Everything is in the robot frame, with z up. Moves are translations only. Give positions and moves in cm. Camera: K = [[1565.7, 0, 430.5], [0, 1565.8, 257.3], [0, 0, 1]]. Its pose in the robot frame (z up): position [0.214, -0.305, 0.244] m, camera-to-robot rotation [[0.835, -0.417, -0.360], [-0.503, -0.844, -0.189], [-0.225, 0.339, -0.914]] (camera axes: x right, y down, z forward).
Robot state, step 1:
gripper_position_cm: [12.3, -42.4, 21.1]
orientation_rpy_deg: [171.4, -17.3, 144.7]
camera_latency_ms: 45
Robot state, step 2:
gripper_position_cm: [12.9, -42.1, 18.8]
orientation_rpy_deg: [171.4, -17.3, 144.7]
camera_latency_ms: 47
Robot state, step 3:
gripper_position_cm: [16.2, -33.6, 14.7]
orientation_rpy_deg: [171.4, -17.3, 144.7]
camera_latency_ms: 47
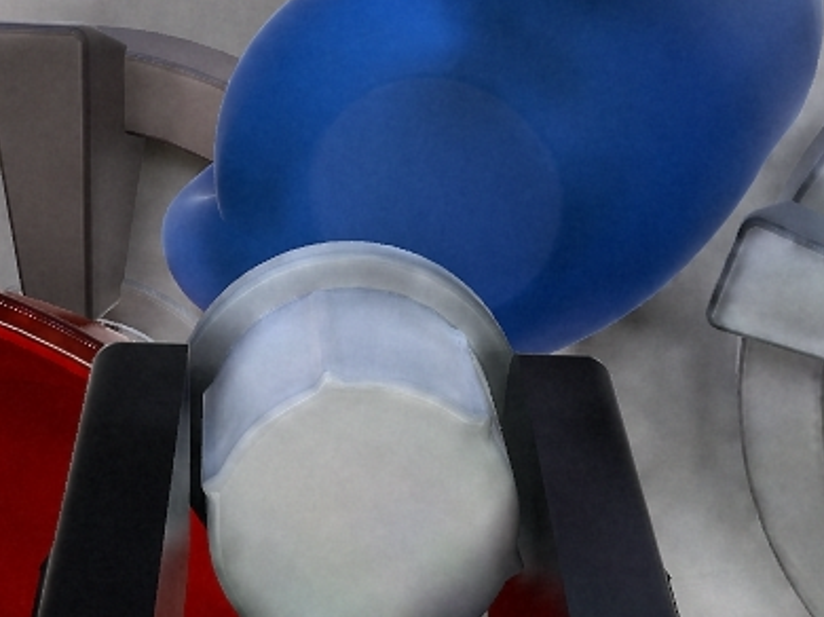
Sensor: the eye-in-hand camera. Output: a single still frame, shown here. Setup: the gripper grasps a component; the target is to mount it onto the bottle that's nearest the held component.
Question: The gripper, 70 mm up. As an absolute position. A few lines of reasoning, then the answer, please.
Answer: Now at [16.2, -33.6, 14.7]
Move by [0.0, 0.0, 7.0]
x: 16.2 + 0.0 = 16.2
y: -33.6 + 0.0 = -33.6
z: 14.7 + 7.0 = 21.7
Final answer: [16.2, -33.6, 21.7]
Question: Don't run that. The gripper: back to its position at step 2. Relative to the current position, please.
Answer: [-3.3, -8.5, 4.1]
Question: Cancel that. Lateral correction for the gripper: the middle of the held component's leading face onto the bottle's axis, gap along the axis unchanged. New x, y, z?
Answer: [16.7, -32.9, 14.7]
